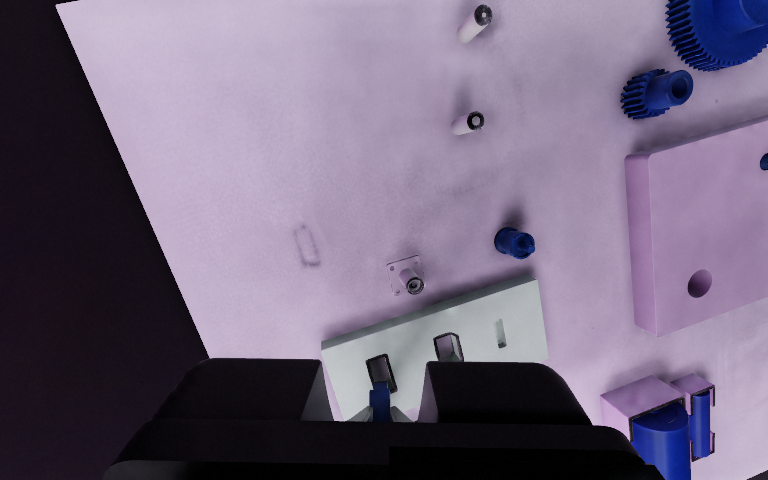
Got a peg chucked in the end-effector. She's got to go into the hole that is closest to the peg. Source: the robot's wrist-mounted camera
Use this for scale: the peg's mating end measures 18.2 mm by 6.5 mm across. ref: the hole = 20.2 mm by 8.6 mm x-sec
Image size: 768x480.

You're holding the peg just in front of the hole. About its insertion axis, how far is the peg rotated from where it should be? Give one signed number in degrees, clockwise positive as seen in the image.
+8.6°
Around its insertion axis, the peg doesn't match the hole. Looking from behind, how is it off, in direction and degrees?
Clockwise by 8.6°
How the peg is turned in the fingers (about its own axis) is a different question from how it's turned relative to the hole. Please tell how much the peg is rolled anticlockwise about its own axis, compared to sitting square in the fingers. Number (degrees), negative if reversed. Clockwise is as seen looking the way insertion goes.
+6.6
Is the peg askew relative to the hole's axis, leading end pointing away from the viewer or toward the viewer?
Away
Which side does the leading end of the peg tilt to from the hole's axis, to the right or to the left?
Right
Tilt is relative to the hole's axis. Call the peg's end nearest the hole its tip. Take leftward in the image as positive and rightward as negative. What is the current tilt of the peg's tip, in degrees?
-10.2°
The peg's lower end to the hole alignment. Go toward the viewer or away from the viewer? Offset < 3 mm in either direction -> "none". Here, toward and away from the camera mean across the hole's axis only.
Toward
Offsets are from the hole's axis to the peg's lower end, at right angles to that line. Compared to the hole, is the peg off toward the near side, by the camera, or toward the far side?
Toward the far side, 8.5 mm.
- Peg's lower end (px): (382, 398)
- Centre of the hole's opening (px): (381, 376)
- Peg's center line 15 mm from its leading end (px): (381, 418)
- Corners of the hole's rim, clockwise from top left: (368, 362), (384, 356), (394, 389), (378, 395)
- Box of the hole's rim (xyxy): [368, 356, 394, 395]
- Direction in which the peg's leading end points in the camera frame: [0.02, -0.12, 0.99]
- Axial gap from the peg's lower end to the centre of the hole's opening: 5.1 mm
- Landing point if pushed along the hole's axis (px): (380, 391)
